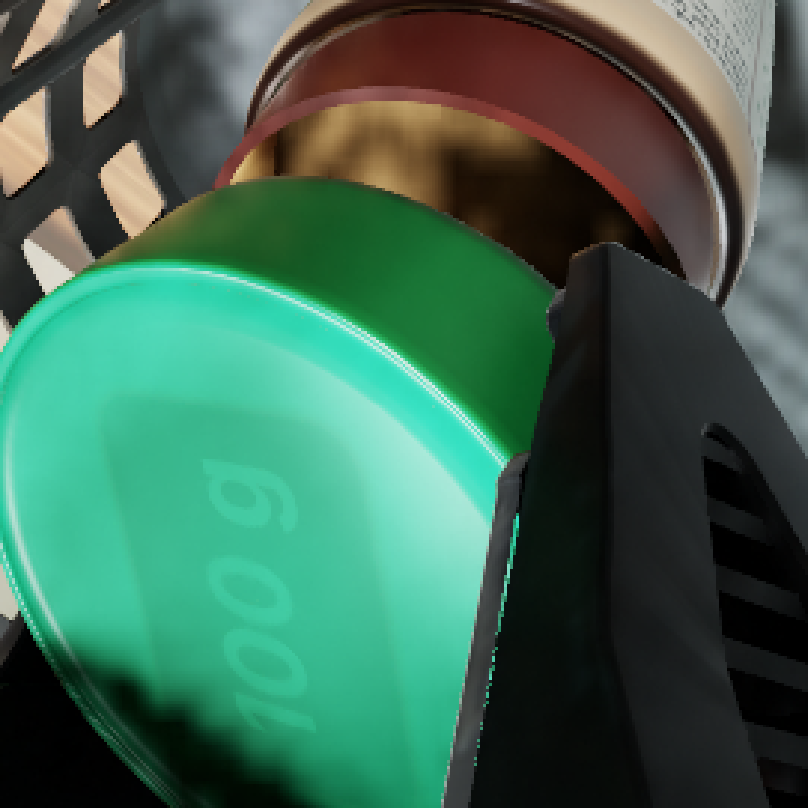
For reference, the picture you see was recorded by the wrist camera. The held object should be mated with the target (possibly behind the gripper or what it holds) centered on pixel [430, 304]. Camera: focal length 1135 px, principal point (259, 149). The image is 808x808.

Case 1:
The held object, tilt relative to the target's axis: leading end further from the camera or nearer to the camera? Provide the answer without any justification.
further
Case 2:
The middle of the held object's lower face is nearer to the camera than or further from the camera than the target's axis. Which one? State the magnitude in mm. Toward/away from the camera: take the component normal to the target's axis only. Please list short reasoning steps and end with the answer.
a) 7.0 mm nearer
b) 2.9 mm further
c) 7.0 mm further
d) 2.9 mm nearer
Leading end at (354, 486), target at (430, 304)
Gap along the axis ≈ 25.8 mm
Pushed straight on, it lands at (426, 322)
Its miss has a component of 17.4 px further from the camera
Scale that way ≈ 6.02 px/mm
Offset = 17.4 / 6.02 = 2.9 mm
Final answer: b
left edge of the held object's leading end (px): (104, 313)
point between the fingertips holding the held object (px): (319, 439)
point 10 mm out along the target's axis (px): (405, 362)
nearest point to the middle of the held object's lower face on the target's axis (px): (358, 468)
